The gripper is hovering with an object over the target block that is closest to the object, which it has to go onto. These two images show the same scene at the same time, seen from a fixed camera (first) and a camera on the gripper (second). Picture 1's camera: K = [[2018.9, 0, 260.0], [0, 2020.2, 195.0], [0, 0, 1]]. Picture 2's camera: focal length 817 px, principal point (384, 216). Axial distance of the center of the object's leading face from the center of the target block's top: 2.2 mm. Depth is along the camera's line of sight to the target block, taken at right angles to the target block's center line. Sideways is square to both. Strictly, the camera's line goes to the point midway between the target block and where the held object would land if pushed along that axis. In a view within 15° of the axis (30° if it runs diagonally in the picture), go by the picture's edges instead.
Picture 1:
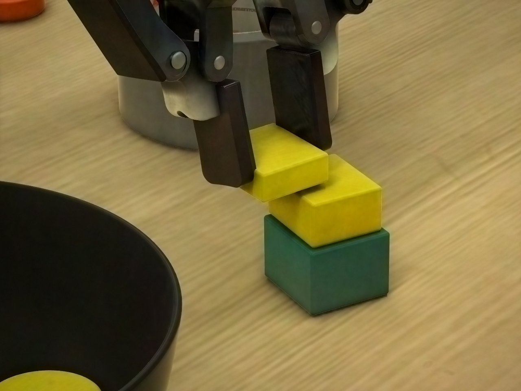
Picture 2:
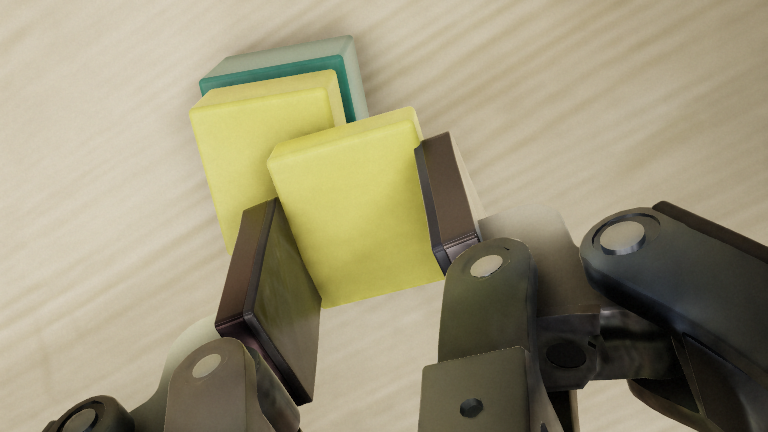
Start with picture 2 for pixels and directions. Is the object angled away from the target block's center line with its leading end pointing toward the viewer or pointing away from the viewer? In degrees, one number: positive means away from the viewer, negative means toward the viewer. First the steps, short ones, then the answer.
Leading end at (368, 199)
10 mm back along its center line: (364, 218)
If it were straight, that would be at (364, 219)
The difference has a component of 0.4 px toward the viewer
At about 4.94 px/mm, that's 0.4 / 4.94 = 0.1 mm
Its tail end leans asin(0.1 / 10) = 1° that way, so its leading end points away from the viewer
=> 1
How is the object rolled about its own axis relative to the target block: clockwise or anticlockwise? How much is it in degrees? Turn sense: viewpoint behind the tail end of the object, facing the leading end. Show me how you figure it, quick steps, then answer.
Across its leading end, its midline runs from (301, 217) to (436, 181)
Matched to the target block, that would run from (299, 209) to (438, 188)
So it's rolled about 7° anticlockwise
=> anticlockwise, 7°
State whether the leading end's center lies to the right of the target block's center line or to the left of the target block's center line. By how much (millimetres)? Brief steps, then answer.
Leading end at (368, 199), target block at (274, 176)
Gap along the axis ≈ 2.2 mm
Pushed straight on, it lands at (369, 195)
Its miss has a component of 95.7 px to the right
Scale that way ≈ 5.03 px/mm
Offset = 95.7 / 5.03 = 19.0 mm
=> right, 19.0 mm
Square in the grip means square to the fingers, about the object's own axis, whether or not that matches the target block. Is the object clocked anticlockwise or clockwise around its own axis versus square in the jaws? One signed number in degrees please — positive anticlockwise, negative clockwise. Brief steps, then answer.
Across its leading end, its midline runs from (301, 217) to (436, 181)
Square in the fingers, that would run from (304, 223) to (434, 174)
So it's rolled about 6° clockwise
=> -6
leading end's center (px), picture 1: (268, 176)
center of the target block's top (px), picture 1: (324, 177)
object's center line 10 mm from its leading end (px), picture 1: (268, 150)
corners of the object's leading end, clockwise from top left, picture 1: (209, 170), (274, 149), (329, 181), (263, 204)
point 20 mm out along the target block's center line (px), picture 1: (324, 125)
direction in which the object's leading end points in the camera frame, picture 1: [0.02, 0.89, 0.45]
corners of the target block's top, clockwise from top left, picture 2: (184, 109), (326, 86), (358, 240), (226, 259)
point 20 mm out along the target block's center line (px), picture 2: (253, 215)
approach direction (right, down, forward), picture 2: [0.06, -0.39, 0.92]
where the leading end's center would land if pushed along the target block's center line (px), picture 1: (269, 181)
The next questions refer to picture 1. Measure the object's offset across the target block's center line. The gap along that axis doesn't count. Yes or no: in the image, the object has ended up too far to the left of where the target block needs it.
Yes
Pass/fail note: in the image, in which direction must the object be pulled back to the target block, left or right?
Right
